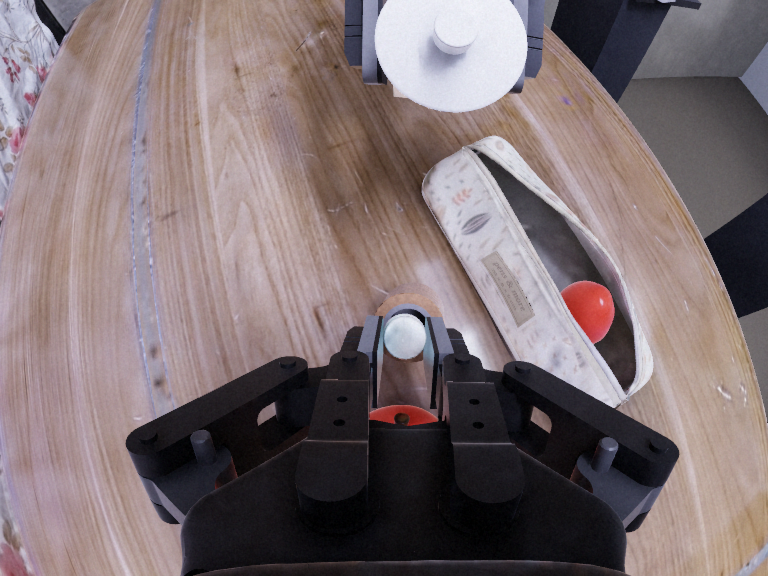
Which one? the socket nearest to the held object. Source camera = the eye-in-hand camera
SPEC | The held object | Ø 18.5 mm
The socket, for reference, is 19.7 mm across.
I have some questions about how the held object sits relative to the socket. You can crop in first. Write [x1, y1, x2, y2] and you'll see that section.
[350, 270, 460, 380]
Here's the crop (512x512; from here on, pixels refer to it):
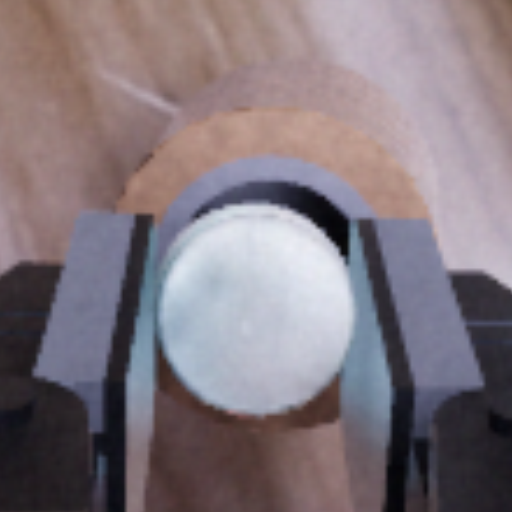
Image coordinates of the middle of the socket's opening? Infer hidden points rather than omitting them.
(270, 275)
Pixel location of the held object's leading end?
(252, 303)
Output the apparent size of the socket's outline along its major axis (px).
195
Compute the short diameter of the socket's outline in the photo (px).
186
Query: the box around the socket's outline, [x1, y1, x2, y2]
[173, 179, 368, 367]
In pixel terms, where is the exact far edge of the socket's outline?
(242, 362)
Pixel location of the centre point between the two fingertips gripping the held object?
(251, 347)
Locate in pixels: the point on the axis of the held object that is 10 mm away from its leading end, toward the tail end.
(254, 310)
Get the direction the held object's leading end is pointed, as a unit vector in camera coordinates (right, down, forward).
[0.04, 0.07, 1.00]
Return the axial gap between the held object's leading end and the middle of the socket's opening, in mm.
15
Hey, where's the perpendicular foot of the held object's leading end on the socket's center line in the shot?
(256, 320)
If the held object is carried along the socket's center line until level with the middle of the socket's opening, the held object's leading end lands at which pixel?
(266, 259)
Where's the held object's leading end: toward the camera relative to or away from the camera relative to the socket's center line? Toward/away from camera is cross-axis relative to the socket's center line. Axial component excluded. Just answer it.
Toward
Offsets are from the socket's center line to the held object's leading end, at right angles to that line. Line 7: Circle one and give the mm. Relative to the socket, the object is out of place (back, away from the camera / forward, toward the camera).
Forward, toward the camera, 1 mm
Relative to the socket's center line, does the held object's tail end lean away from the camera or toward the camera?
Toward
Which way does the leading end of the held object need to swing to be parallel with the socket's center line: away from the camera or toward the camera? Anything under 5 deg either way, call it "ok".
Toward
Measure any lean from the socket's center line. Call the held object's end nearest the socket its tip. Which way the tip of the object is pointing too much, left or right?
It points too much to the left.
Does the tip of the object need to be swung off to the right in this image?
Yes.
